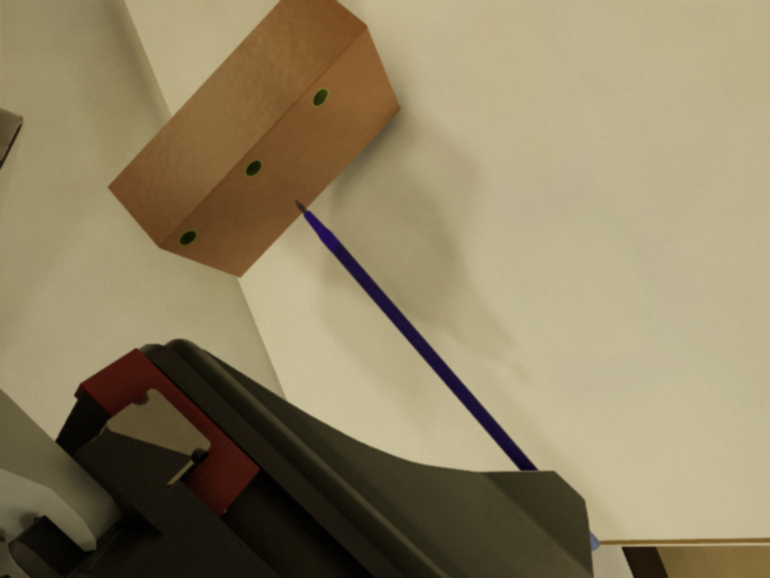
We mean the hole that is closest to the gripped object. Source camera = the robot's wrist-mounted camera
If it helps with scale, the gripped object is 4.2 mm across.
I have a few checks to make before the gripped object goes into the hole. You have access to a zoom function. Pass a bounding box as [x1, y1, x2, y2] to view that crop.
[210, 120, 360, 270]
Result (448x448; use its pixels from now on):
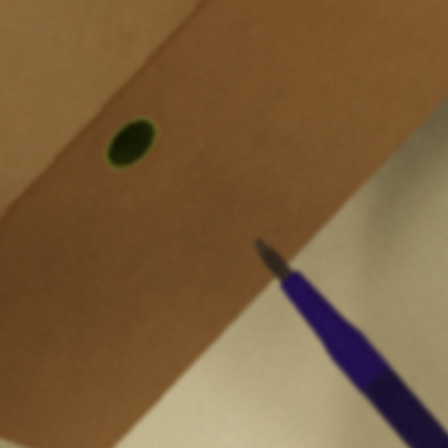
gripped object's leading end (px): (255, 240)
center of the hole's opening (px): (131, 143)
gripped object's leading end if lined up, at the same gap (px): (213, 227)

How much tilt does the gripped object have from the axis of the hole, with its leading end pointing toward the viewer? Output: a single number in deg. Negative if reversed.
10

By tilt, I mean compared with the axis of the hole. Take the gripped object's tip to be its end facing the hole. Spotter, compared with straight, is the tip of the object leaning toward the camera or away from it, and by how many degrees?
Toward the camera, 10°
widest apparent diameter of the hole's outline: 57 px
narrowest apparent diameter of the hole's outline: 34 px
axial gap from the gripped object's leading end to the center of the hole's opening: 13.2 mm
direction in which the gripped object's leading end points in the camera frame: [-0.65, -0.75, 0.11]

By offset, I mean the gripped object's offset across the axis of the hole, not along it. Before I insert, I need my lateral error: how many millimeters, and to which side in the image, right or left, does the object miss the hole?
2.1 mm, right

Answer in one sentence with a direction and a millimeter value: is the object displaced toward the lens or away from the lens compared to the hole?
It is displaced 7.4 mm away from the lens.

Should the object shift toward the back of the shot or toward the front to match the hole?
Toward the front
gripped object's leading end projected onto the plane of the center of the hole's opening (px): (176, 160)
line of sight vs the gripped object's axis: 70 deg
